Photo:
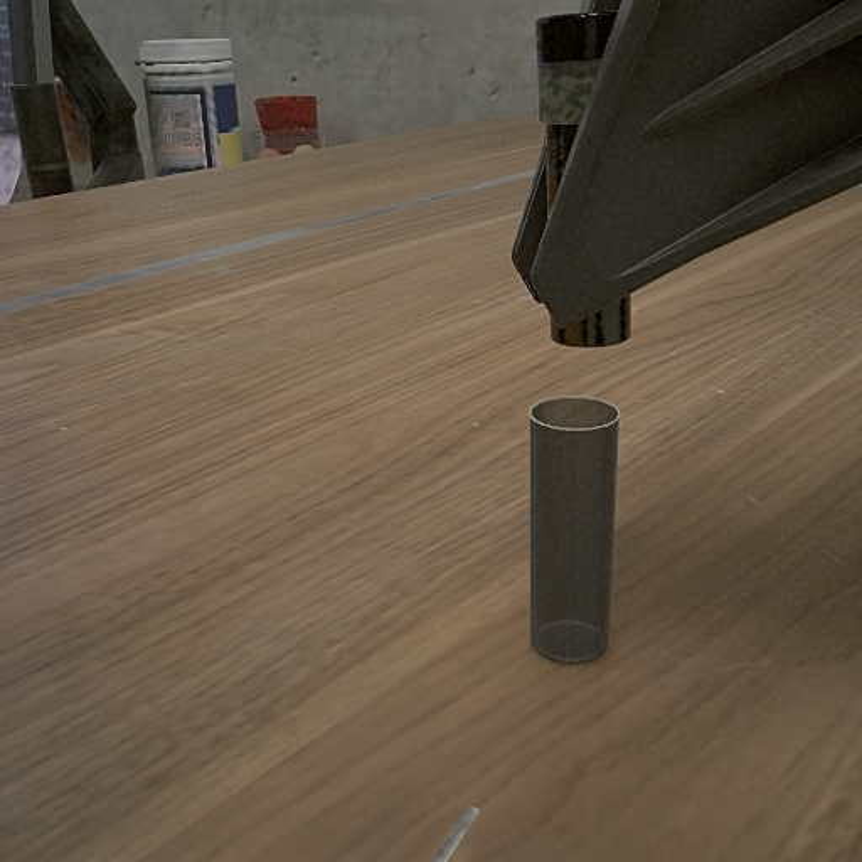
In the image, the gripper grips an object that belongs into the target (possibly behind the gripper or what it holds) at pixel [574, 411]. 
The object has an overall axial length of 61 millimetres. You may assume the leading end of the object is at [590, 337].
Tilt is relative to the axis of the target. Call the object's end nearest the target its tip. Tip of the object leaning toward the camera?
Yes

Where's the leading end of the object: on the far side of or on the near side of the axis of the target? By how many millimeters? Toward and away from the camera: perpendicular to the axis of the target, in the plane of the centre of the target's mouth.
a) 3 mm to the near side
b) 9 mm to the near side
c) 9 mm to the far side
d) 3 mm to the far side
a

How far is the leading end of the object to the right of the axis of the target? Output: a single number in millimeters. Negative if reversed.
3

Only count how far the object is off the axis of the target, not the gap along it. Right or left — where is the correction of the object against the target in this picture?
Left

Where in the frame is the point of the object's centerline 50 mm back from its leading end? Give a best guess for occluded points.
[587, 74]

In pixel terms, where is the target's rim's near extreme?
[573, 428]

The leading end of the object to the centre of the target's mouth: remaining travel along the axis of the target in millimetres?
17 mm

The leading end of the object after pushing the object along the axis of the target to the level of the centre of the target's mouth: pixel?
[588, 417]

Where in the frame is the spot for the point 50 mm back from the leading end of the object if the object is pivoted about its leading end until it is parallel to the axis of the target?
[597, 74]
